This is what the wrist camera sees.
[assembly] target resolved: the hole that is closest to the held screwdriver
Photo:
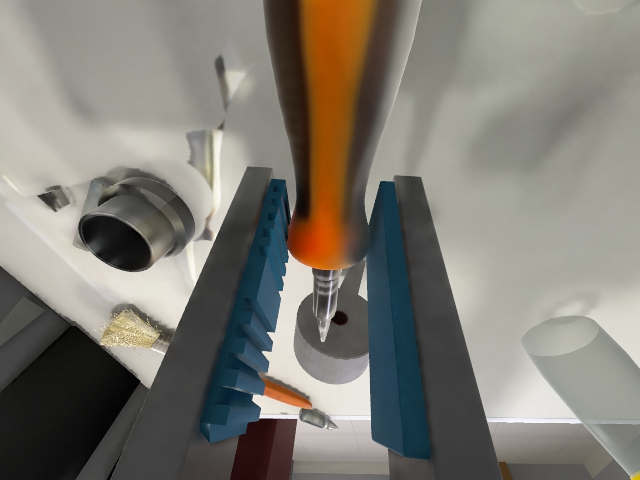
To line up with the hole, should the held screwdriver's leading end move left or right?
right
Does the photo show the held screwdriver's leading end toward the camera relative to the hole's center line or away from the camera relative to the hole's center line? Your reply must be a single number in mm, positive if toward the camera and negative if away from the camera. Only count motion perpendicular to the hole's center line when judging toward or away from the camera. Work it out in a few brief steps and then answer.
Leading end at x=322, y=340, hole at x=339, y=317
Gap along the axis ≈ 5.6 mm
Pushed straight in, it lands at x=320, y=348
Its miss has a component of 34.7 px toward the camera
Scale that way ≈ 2.01 px/mm
Offset = 34.7 / 2.01 = 17.3 mm
So: 17.3
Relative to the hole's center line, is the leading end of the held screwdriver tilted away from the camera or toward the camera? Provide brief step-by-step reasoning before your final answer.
Leading end at x=322, y=340
50 mm back along its center line: x=328, y=229
If it were straight, that would be at x=348, y=230
The difference has a component of 3.2 px toward the camera
At about 1.91 px/mm, that's 3.2 / 1.91 = 1.7 mm
Its back end leans asin(1.7 / 50) = 2° that way, so its leading end points away from the camera
So: away
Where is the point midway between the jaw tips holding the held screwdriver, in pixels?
x=330, y=208
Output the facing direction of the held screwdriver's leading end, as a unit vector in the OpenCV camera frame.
[-0.02, 0.82, 0.56]
